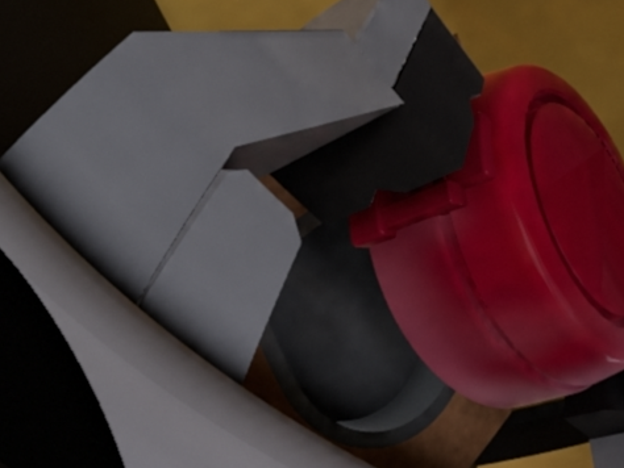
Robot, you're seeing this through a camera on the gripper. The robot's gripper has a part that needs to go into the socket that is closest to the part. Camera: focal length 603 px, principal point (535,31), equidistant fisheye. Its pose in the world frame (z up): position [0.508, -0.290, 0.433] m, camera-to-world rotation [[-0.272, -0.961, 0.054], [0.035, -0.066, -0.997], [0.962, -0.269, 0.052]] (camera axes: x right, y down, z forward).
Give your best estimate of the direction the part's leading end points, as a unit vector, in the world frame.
[-0.19, -0.38, -0.91]
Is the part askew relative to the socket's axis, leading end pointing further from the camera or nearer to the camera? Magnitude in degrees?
6° nearer
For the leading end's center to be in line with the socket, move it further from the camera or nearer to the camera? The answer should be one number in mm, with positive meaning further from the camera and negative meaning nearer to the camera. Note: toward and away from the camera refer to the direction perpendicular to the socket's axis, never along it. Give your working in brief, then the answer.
Leading end at (473,247), socket at (376,318)
Gap along the axis ≈ 37.5 mm
Pushed straight in, it lands at (315,254)
Its miss has a component of 62.1 px nearer to the camera
Scale that way ≈ 4.33 px/mm
Offset = 62.1 / 4.33 = 14.3 mm
Final answer: +14.3
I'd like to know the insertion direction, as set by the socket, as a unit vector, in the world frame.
[-0.01, -0.56, -0.83]
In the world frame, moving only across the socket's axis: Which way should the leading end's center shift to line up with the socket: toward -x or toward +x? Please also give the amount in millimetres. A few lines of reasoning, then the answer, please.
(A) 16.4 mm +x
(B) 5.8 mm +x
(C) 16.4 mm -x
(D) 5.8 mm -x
Move toward the bottom of the picture ≈ 11.4 mm, along [-0.91, 0.35, -0.23]
Move further from the camera ≈ 14.3 mm, along [-0.42, -0.75, 0.51]
x: 11.4 × -0.91 + 14.3 × -0.42 = -16.4 mm
Final answer: C
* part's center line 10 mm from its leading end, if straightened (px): (534,243)
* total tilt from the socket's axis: 15°
